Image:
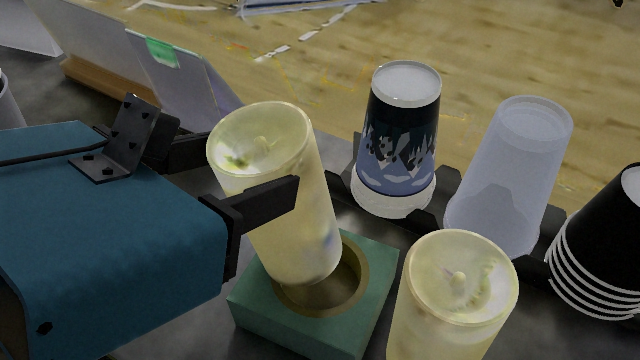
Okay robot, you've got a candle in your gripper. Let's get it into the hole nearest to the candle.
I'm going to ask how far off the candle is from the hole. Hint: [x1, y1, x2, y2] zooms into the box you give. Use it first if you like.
[150, 90, 420, 360]
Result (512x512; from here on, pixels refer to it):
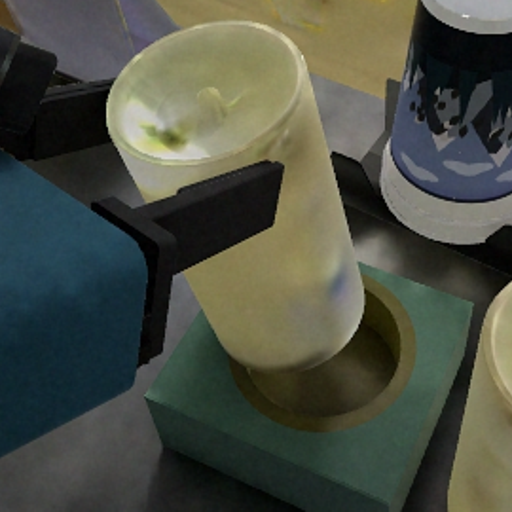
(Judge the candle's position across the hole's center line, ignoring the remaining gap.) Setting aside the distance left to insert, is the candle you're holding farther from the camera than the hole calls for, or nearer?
Farther
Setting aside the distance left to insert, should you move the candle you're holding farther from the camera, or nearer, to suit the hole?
Nearer
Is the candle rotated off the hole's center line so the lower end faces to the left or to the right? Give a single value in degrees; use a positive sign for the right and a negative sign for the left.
+9
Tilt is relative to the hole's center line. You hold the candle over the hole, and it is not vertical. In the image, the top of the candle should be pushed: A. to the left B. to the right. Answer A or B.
B
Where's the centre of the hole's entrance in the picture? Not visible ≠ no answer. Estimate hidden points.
(322, 343)
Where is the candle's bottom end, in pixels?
(289, 305)
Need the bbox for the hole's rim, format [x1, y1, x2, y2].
[243, 278, 401, 416]
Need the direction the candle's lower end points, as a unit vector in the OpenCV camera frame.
[0.17, 0.64, 0.75]
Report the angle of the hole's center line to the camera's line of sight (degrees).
31
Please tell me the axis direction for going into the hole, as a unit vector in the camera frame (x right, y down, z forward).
[0.03, 0.67, 0.75]
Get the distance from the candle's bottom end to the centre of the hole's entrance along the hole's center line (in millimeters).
8.2
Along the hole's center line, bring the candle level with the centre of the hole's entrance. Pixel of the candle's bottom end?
(290, 315)
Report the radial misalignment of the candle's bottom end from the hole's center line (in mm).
22.0
